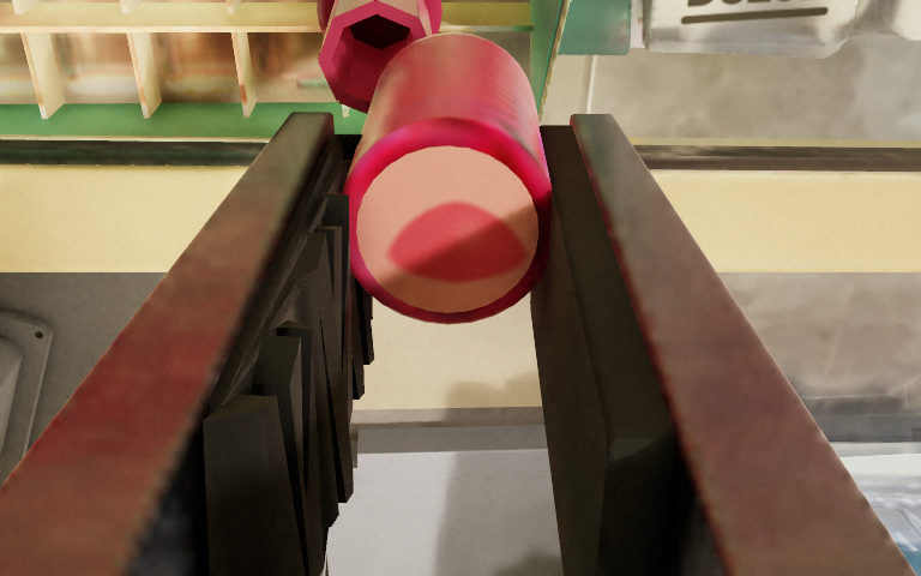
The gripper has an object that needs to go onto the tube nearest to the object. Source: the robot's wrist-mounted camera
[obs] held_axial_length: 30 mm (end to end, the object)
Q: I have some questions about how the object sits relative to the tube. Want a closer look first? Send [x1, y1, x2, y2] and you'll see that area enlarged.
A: [170, 0, 640, 470]
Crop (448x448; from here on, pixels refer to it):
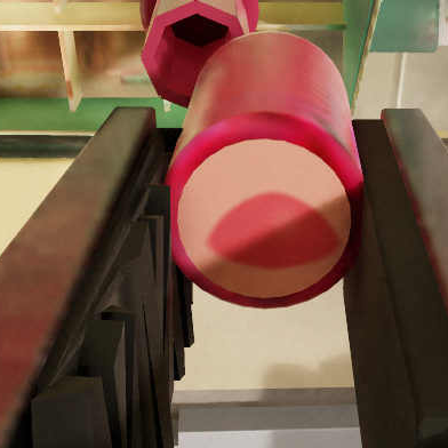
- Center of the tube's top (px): (197, 57)
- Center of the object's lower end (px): (270, 108)
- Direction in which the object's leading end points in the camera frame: [0.01, -0.47, 0.88]
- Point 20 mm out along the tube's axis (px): (195, 109)
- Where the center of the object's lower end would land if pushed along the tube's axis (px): (266, 88)
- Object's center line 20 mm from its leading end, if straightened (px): (283, 174)
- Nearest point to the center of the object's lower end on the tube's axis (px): (197, 75)
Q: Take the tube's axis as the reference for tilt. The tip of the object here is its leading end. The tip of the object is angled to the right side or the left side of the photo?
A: It is angled to the right side.
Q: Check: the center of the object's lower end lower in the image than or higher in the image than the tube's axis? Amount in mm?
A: 3.7 mm lower
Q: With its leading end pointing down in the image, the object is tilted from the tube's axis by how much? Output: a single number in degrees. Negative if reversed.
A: 0
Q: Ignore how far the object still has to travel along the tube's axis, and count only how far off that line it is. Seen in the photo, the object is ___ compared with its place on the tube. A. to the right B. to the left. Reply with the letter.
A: A
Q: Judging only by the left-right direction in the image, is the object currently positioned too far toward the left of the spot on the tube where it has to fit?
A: No
